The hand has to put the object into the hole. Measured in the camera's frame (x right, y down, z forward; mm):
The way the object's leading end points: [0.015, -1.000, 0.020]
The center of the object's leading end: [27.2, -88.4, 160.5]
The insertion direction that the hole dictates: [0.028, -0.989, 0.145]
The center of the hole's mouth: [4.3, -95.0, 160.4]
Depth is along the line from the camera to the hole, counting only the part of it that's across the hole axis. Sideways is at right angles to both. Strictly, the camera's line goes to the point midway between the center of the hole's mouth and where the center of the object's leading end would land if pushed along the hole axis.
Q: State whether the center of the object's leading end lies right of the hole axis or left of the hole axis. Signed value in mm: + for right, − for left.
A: 22.9

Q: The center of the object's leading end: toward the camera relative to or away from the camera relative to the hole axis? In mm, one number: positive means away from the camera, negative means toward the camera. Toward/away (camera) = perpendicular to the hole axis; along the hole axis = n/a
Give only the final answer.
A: 3.0

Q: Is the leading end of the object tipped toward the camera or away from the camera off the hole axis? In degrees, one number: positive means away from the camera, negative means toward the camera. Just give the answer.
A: -7
